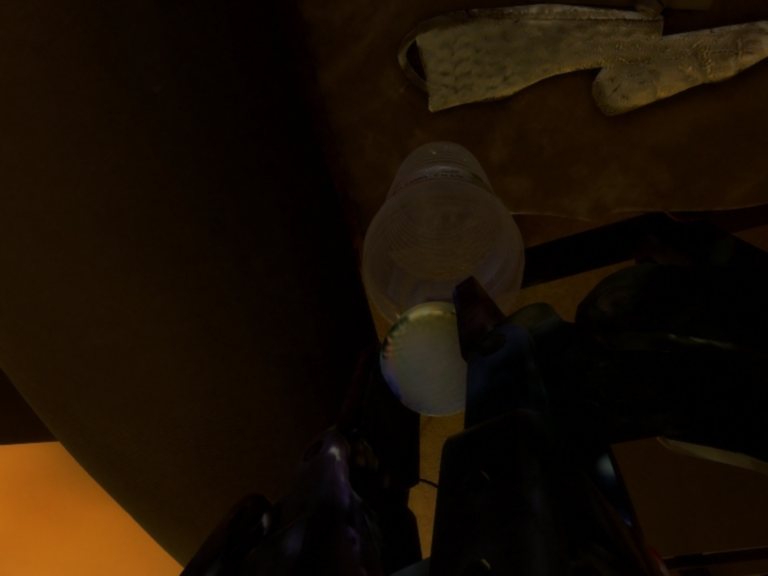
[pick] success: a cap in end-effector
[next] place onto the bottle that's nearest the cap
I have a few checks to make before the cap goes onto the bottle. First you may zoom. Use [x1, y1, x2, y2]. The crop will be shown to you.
[350, 230, 550, 430]
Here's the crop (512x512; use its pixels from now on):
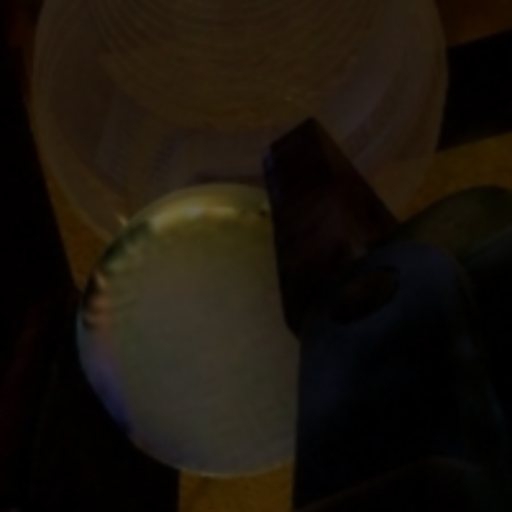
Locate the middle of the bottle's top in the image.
x=239, y=238
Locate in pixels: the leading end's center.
x=226, y=314
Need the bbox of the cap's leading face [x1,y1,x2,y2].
[97, 183, 364, 441]
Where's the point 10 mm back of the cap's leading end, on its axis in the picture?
x=212, y=344
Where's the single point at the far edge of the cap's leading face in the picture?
x=223, y=441
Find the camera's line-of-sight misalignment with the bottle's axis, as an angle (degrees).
32 deg
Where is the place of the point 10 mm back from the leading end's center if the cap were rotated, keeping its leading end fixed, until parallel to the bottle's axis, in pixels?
x=227, y=373
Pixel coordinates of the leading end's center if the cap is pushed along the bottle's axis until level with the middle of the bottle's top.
x=225, y=240
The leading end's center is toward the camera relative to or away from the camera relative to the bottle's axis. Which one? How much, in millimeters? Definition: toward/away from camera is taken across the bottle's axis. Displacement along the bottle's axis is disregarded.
Away, 0.3 mm
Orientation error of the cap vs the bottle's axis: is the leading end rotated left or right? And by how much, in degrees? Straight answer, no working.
Right, 8 deg
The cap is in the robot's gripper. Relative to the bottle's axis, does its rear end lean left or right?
Left
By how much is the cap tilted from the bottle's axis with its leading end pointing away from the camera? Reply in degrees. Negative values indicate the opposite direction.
18
